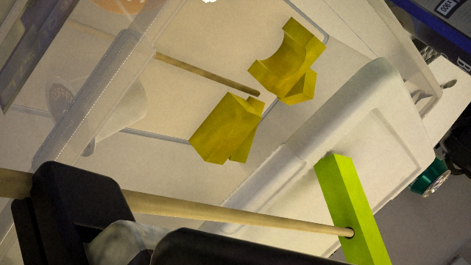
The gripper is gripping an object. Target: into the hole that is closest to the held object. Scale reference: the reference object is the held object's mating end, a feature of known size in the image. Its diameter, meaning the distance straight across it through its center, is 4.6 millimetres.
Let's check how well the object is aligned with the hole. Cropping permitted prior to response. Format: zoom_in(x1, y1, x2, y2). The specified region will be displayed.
zoom_in(310, 165, 410, 265)
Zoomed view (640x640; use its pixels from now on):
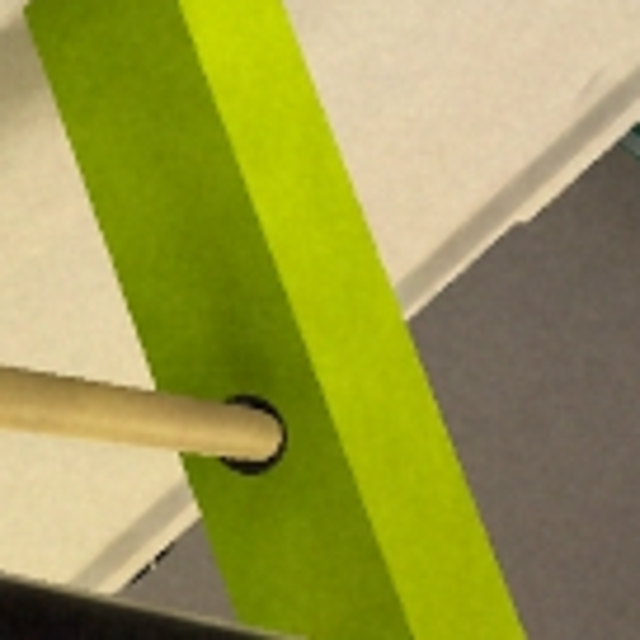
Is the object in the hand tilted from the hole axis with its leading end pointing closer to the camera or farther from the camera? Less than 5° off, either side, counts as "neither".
neither
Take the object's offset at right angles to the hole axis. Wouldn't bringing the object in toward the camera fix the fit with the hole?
No
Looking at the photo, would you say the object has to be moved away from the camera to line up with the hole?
Yes
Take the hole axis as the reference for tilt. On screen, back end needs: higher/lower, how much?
Lower, 5.8°
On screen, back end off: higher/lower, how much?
Higher, 5.8°
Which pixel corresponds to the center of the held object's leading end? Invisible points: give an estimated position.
(262, 435)
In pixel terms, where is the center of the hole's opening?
(248, 434)
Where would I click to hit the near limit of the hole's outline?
(281, 429)
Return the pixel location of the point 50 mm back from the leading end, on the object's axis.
(28, 401)
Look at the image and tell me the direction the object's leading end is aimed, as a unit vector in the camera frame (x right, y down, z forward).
[0.56, 0.23, 0.80]
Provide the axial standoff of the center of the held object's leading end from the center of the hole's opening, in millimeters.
2.8 mm
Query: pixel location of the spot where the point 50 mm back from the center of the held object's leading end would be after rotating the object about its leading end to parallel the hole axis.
(43, 468)
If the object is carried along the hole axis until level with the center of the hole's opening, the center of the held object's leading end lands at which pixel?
(273, 433)
